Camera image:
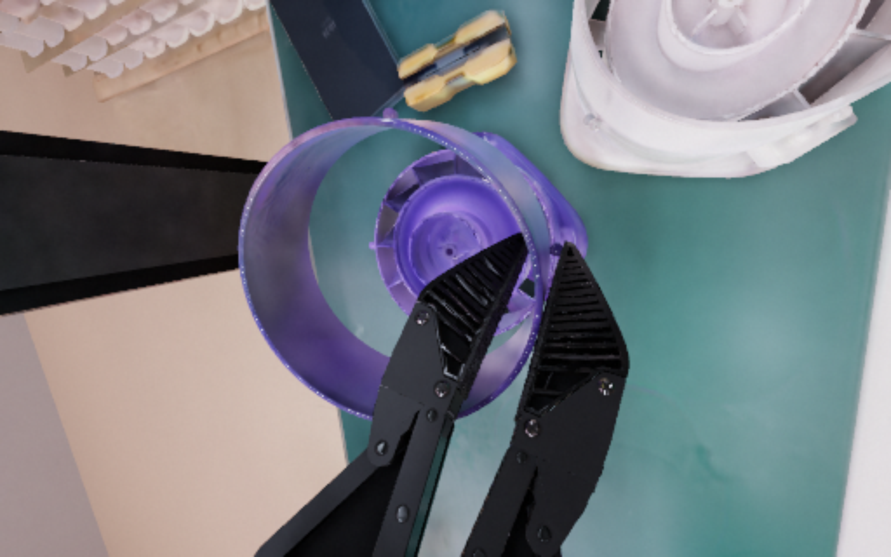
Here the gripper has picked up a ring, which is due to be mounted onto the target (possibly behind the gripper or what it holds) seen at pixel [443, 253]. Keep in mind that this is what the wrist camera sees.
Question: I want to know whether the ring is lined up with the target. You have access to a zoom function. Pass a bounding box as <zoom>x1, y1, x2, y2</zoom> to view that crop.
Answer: <zoom>130, 10, 600, 480</zoom>
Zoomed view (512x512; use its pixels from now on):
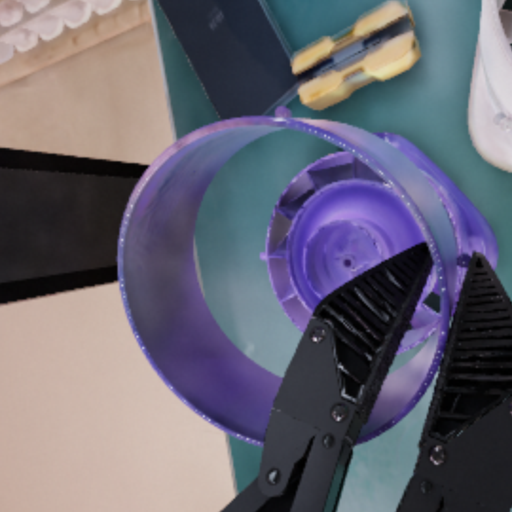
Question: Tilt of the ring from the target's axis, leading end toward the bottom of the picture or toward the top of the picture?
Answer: up
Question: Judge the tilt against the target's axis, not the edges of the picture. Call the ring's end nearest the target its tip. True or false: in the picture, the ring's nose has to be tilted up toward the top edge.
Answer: False
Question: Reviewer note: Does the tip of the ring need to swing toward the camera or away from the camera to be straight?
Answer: The tip needs to swing 7° toward the camera.
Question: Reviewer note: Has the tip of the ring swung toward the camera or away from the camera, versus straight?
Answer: The tip has swung 7° away from the camera.
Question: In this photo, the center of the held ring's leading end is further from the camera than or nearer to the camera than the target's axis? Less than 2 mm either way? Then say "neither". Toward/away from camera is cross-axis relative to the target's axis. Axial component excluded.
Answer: nearer
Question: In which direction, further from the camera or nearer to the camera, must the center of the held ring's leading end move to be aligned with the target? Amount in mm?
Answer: further, 3.5 mm
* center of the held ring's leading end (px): (312, 271)
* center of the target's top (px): (341, 265)
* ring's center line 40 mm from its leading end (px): (278, 300)
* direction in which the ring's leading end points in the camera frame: [0.23, -0.31, 0.92]
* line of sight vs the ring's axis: 24°
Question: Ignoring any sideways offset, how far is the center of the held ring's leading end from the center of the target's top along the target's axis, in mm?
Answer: Can't tell exactly at this size: probably 25 to 46 mm. A closer look would settle it.
